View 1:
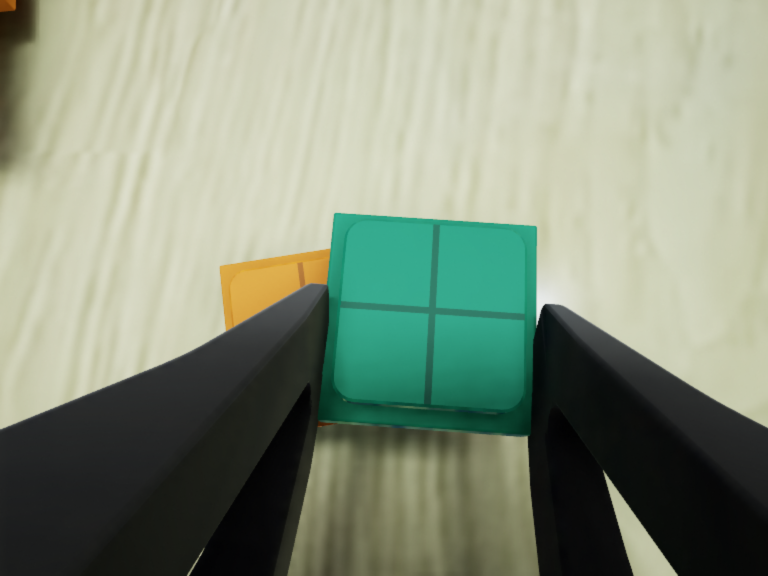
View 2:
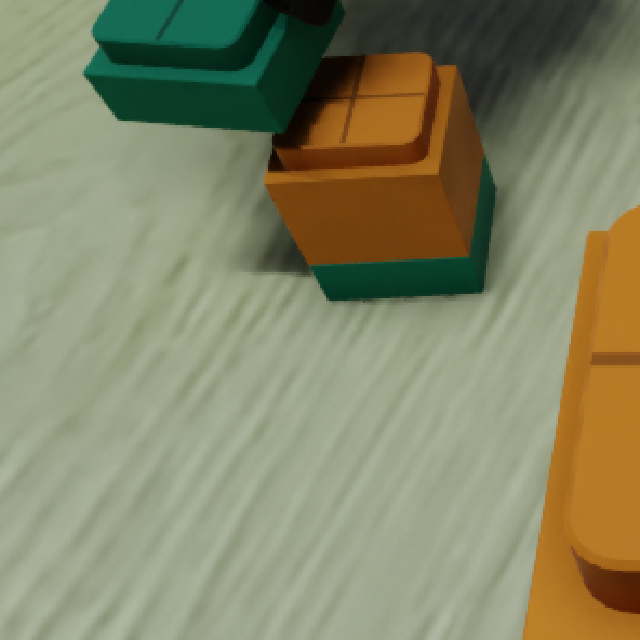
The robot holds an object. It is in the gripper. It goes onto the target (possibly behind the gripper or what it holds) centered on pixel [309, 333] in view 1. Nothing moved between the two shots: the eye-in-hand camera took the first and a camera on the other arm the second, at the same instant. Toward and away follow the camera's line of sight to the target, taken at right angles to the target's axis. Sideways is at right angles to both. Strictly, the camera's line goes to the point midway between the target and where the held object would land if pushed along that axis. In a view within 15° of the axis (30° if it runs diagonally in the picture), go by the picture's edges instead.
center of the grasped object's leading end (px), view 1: [425, 330]
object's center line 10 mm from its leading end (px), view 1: [430, 317]
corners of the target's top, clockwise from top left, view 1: [225, 271], [374, 247], [397, 400], [240, 424]
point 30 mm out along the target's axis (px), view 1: [269, 306]
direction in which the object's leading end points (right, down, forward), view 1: [0.00, 0.26, 0.96]
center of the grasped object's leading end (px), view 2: [234, 65]
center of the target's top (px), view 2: [353, 97]
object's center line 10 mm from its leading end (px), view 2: [203, 13]
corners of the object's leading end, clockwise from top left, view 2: [189, 2], [346, 12], [284, 134], [117, 121]
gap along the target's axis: 0.51 cm
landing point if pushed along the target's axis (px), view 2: [248, 92]
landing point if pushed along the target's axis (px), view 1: [424, 333]
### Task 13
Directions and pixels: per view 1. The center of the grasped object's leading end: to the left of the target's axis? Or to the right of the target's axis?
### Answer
right
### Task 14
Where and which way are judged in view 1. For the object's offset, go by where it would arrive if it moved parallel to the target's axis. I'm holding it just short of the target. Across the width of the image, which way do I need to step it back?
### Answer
To the left.
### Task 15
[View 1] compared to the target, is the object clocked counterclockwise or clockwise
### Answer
clockwise
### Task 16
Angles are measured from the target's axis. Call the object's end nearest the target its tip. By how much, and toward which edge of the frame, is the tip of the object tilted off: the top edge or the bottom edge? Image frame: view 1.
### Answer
4° toward the bottom edge
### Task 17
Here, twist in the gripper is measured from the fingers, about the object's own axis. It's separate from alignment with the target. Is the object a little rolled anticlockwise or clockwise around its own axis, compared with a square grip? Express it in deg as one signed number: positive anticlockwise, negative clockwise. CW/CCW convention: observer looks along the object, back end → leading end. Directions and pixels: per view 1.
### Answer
1
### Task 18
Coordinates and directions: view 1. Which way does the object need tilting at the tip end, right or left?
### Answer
Right
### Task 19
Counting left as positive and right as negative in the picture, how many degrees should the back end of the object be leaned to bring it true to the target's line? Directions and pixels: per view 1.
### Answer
2°
